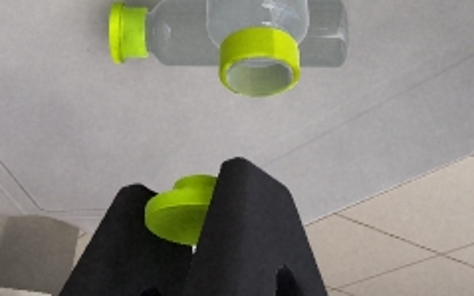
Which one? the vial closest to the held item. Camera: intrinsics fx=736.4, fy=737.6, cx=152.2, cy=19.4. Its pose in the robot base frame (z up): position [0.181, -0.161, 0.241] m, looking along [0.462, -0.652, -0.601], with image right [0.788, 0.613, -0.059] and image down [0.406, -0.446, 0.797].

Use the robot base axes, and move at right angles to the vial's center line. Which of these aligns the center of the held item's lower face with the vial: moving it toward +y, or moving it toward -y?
+y
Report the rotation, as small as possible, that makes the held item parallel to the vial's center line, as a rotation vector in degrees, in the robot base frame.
[-1, 0, 0]
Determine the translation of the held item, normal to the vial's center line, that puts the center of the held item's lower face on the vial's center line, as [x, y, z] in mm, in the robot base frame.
[8.9, 4.0, 0.0]
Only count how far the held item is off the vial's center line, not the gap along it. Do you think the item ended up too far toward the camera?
Yes
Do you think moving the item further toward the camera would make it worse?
Yes
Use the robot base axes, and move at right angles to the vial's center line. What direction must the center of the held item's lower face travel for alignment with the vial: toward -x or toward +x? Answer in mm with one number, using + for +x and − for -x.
8.9
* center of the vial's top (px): [259, 77]
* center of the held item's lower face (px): [204, 186]
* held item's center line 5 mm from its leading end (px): [203, 217]
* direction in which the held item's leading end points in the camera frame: [0.08, -0.81, 0.59]
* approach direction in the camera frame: [0.06, -0.80, 0.60]
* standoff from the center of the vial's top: 22.4 mm
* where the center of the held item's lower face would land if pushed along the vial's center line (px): [206, 67]
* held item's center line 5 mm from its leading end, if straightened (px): [203, 217]
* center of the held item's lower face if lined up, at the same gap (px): [263, 196]
